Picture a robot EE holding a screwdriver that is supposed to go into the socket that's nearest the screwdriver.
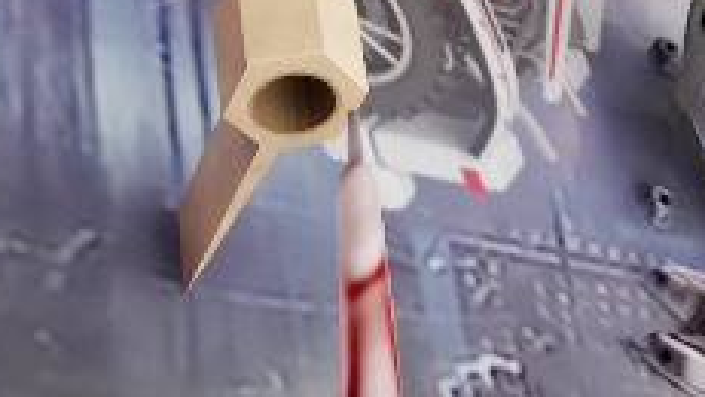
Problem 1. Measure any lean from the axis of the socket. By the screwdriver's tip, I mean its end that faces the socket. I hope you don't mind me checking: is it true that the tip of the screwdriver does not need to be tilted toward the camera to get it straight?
No
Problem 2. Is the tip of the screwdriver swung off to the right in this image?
Yes.
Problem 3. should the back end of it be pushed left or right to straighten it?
right
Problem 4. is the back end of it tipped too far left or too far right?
left
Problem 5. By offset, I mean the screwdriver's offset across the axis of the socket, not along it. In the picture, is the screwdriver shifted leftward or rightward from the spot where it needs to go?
It's shifted rightward.
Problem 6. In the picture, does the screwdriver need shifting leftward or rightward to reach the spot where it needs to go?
It needs shifting leftward.
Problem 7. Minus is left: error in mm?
7 mm
